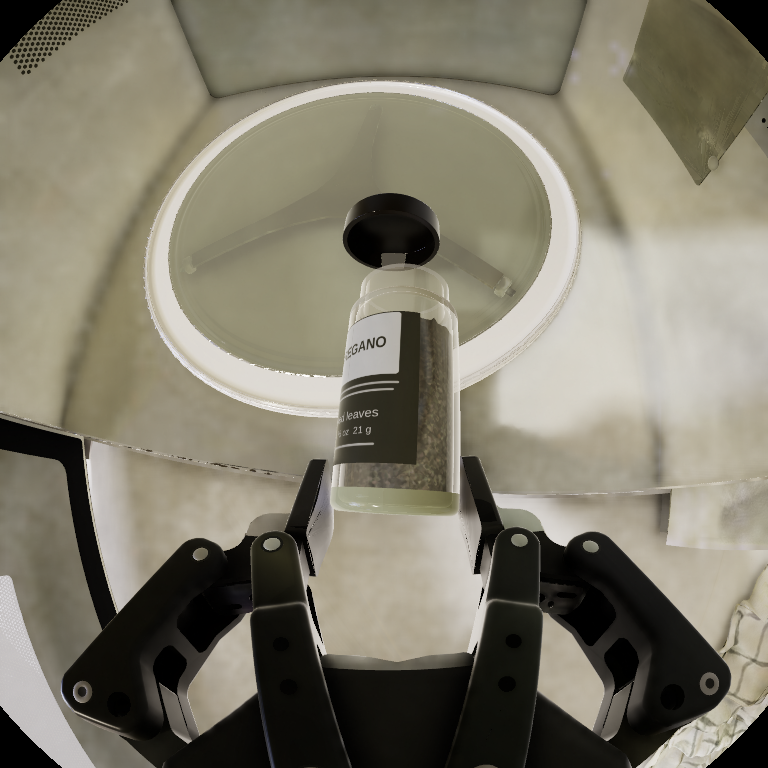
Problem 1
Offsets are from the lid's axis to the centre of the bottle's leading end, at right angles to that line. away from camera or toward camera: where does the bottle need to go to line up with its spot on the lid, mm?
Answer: toward camera, 2 mm

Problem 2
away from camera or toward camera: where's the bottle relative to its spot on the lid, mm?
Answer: away from camera, 2 mm

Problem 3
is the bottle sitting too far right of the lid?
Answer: yes

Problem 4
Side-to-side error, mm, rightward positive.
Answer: 7 mm

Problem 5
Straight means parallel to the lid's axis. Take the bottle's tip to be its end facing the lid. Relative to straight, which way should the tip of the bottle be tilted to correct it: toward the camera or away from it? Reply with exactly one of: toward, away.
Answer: toward

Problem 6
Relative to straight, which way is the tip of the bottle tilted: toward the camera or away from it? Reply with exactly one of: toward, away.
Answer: away

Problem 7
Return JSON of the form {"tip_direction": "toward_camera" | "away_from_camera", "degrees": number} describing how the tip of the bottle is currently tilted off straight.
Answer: {"tip_direction": "away_from_camera", "degrees": 5}
